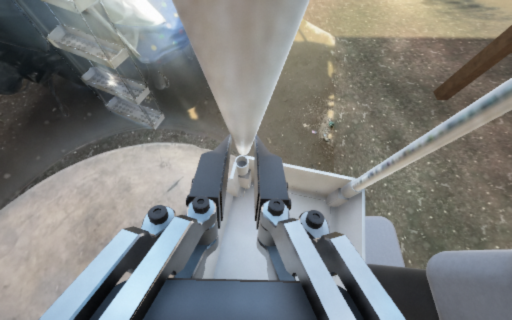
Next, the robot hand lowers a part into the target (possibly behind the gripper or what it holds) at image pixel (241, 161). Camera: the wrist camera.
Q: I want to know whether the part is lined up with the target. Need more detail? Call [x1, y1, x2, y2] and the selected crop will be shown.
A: [210, 100, 310, 200]
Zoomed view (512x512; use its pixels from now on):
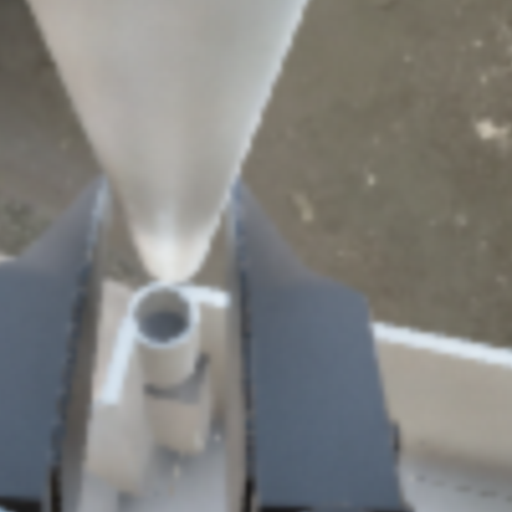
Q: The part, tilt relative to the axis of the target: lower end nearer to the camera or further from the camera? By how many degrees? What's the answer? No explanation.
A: further, 22°
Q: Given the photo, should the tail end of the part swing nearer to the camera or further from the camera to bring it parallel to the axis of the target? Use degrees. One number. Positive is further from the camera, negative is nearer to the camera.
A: 22
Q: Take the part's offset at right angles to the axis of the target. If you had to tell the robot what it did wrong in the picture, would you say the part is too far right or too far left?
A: I'd say it's too far right.
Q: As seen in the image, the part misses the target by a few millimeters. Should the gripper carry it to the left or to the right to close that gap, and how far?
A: To the left, 2.5 mm
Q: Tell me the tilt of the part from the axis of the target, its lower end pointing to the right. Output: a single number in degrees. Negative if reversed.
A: 0
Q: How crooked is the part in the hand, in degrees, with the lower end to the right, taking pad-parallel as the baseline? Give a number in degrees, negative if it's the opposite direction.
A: 0
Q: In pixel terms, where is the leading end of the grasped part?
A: (172, 251)
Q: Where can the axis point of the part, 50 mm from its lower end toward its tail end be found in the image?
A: (171, 230)
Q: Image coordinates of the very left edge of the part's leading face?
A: (140, 251)
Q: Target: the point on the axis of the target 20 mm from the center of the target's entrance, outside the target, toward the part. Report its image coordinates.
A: (161, 282)
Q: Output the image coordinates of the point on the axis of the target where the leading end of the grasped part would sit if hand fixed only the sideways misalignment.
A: (161, 251)
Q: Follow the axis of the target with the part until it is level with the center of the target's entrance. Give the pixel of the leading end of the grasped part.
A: (172, 314)
